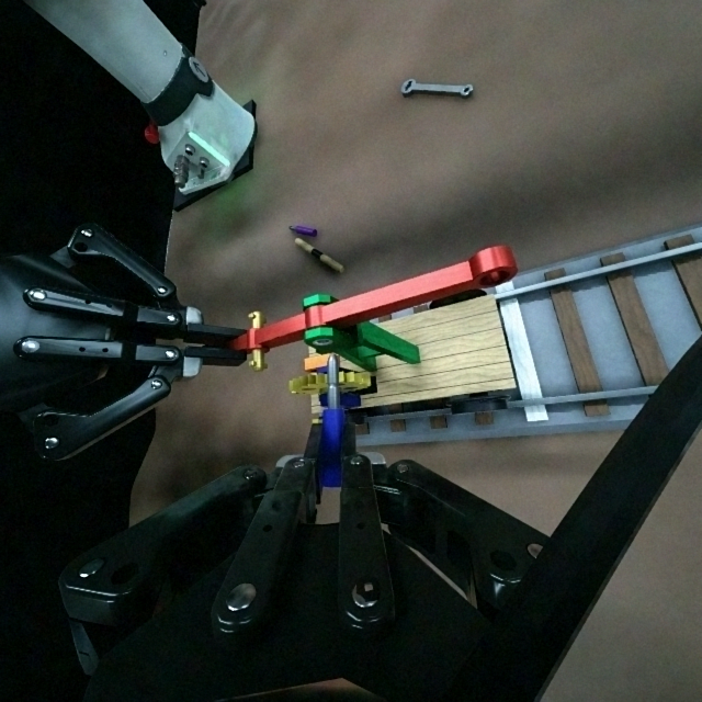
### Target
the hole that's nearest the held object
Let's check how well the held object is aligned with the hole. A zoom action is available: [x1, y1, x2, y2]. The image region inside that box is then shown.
[290, 310, 400, 420]
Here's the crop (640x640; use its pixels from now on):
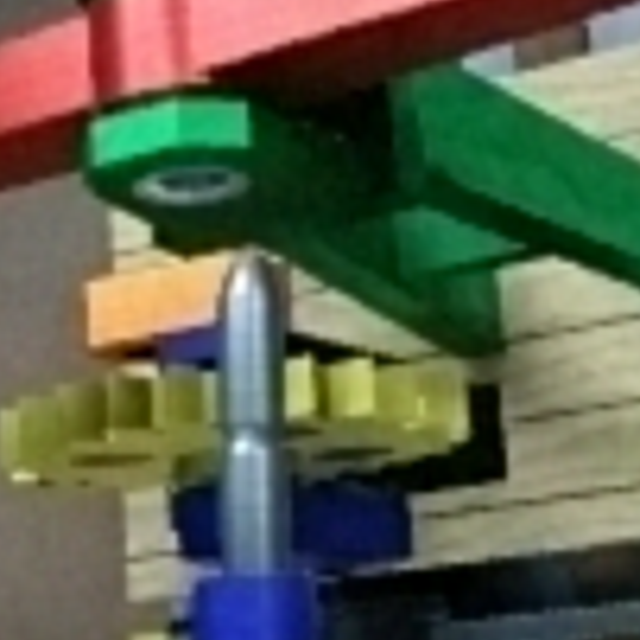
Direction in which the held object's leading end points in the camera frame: [-0.03, -0.97, 0.25]
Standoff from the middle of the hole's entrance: 8.2 mm
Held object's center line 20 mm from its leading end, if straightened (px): (263, 459)
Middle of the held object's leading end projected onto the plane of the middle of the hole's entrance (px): (243, 189)

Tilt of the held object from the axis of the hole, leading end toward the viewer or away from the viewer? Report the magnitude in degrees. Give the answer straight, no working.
Toward, 1.2°

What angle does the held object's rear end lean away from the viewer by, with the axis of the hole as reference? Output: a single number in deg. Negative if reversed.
1.2

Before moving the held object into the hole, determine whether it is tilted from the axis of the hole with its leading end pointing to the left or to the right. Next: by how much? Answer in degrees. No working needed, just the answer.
Right, 3.0°

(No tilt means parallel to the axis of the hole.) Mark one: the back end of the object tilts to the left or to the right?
left
